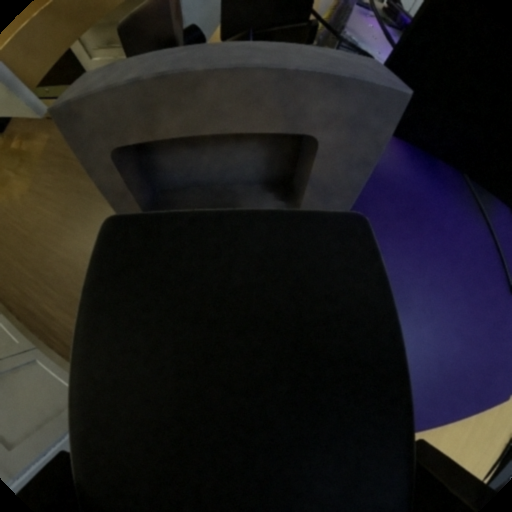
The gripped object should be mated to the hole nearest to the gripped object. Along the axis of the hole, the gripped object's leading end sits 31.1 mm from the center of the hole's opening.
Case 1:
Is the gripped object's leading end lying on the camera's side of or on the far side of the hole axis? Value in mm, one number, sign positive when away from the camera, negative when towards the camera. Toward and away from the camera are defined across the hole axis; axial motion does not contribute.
-2

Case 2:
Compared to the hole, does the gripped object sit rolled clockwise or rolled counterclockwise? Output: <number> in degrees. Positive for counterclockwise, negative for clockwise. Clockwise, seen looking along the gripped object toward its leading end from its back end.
-2

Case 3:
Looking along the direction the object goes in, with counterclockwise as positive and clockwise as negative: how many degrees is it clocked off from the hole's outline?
-2°

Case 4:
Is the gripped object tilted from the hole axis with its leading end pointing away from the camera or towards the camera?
Away

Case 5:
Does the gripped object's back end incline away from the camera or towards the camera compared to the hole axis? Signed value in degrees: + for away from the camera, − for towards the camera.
-5

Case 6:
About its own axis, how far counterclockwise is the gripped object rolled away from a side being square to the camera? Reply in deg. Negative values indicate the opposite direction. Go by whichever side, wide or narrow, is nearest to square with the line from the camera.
1

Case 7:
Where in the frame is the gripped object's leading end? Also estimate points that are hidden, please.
(235, 250)

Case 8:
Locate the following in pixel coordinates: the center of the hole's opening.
(214, 182)

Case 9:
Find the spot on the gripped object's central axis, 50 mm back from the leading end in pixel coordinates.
(240, 413)

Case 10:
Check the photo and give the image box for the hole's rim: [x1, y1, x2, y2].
[106, 135, 321, 220]

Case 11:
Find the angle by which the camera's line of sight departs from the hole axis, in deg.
48 deg

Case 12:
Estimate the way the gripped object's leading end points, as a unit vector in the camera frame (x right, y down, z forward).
[-0.05, -0.87, 0.50]

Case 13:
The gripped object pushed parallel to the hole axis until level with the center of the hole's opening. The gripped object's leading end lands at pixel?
(235, 179)

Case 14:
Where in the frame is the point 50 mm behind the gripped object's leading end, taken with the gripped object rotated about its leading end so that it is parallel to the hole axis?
(239, 410)
